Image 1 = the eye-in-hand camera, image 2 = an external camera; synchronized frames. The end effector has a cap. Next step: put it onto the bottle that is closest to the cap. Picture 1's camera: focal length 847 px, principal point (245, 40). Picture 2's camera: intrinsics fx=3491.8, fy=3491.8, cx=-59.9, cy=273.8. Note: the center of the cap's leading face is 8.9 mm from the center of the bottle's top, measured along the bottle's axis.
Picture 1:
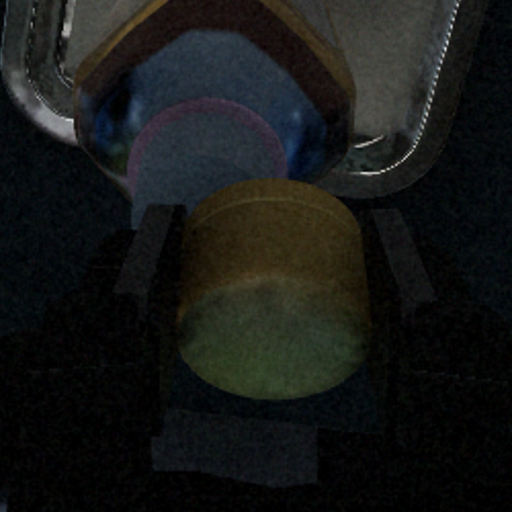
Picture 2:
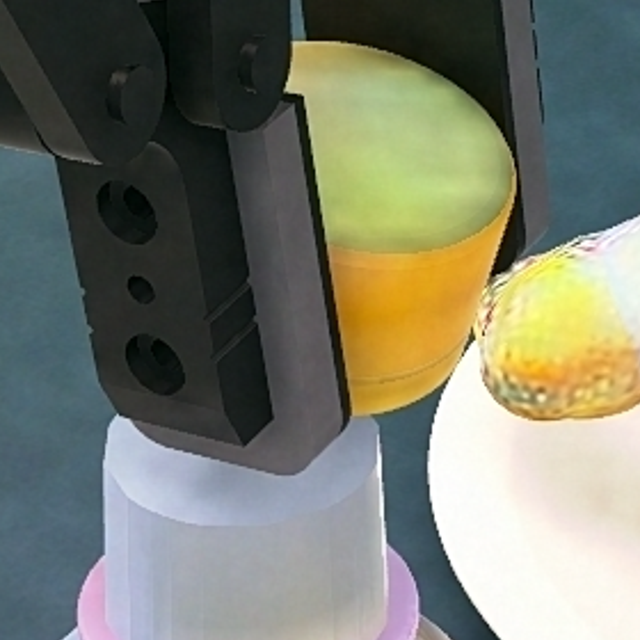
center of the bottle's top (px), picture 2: (241, 443)
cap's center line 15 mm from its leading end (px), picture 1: (271, 312)
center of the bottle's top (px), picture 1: (202, 221)
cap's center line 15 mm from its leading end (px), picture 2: (338, 187)
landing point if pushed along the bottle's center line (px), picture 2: (308, 376)
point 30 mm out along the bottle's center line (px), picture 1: (189, 314)
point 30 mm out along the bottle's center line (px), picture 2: (226, 178)

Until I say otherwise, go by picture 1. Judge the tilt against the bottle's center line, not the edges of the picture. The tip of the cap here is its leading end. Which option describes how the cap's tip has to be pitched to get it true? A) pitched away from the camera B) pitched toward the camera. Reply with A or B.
A

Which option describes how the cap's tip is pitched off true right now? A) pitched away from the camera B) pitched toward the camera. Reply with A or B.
B
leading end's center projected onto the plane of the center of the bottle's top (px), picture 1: (270, 219)
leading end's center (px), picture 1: (271, 243)
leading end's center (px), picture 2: (305, 301)
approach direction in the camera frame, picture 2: [0.09, 0.84, 0.53]

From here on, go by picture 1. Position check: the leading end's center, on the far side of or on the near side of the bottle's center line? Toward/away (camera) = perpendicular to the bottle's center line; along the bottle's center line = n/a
near side

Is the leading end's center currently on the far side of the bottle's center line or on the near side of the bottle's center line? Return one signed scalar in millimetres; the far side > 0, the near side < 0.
-1.0
